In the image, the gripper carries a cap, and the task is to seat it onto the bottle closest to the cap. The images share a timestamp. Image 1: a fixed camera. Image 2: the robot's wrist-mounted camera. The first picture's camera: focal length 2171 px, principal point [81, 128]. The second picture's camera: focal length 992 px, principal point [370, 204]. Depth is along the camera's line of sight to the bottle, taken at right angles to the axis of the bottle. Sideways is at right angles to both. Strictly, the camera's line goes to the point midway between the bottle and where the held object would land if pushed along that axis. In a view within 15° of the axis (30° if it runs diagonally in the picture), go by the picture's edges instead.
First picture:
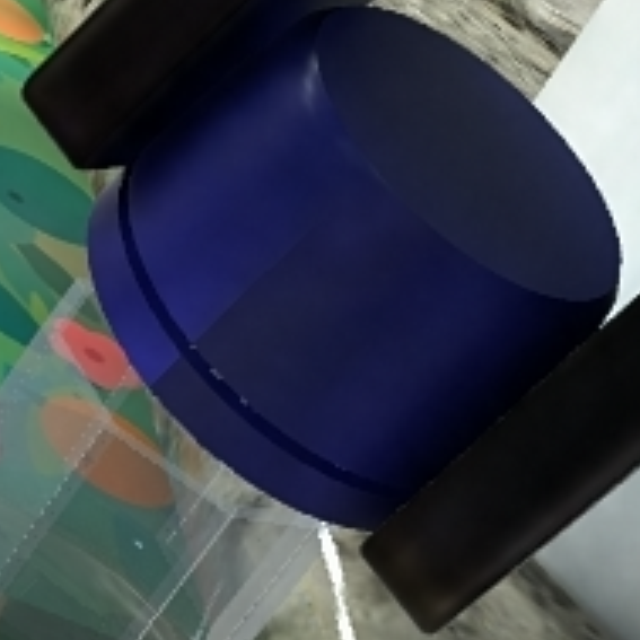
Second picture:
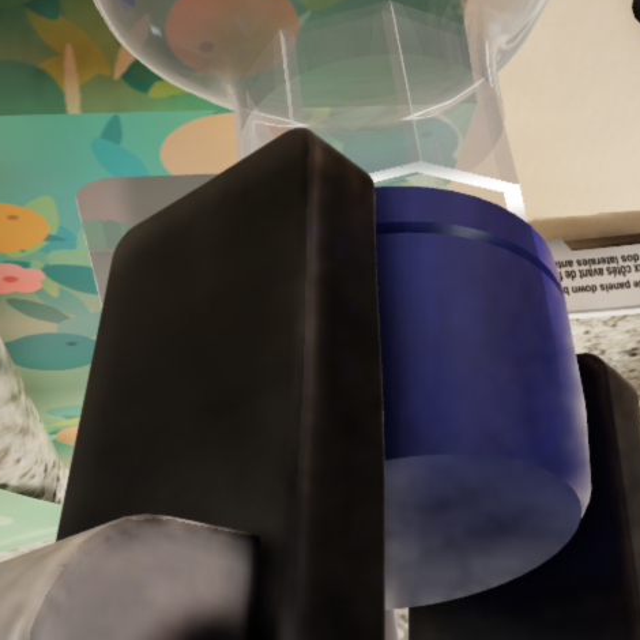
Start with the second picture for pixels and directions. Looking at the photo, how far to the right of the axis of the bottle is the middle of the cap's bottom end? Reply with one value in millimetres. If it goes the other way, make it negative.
-2.2

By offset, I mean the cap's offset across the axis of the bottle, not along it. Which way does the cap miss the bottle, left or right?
left

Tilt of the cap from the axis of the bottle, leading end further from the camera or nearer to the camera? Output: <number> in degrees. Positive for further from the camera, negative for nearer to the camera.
12

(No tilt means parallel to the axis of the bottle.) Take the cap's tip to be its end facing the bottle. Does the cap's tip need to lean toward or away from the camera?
It needs to lean toward the camera.

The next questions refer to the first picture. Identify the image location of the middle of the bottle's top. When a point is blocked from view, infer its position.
[204, 400]

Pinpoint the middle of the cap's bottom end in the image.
[268, 347]

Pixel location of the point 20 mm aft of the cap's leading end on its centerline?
[454, 161]

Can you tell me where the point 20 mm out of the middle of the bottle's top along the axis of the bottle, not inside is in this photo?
[365, 178]

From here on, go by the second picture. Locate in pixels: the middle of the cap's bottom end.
[374, 304]

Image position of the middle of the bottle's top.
[391, 244]

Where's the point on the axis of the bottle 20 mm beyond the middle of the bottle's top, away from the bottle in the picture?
[427, 465]

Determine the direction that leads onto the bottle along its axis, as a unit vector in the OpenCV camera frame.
[-0.13, -0.85, 0.52]

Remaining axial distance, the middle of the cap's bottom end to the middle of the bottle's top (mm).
5.3 mm

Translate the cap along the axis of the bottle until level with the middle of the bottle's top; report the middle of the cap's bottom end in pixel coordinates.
[366, 250]

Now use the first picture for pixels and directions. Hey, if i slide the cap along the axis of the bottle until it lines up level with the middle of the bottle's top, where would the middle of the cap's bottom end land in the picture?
[226, 404]
